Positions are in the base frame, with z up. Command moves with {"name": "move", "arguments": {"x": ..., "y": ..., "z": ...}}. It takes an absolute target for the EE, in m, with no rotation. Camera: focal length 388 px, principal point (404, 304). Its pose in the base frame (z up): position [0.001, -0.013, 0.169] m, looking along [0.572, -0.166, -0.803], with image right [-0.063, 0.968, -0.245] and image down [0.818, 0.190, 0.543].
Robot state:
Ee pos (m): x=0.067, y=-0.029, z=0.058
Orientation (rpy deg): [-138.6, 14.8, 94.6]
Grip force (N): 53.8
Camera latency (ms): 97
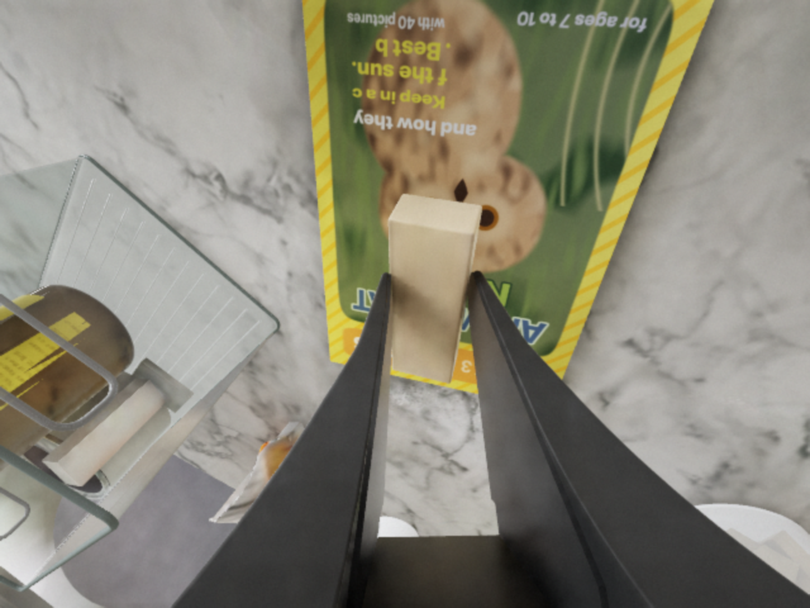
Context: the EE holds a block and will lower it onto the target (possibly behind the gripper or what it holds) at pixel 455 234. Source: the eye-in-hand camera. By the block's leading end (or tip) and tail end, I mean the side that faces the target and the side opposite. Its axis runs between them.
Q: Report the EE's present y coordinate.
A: -0.029
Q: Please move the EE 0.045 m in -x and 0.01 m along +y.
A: {"name": "move", "arguments": {"x": 0.022, "y": -0.019, "z": 0.058}}
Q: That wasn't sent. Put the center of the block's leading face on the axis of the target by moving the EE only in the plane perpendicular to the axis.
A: {"name": "move", "arguments": {"x": 0.061, "y": -0.027, "z": 0.058}}
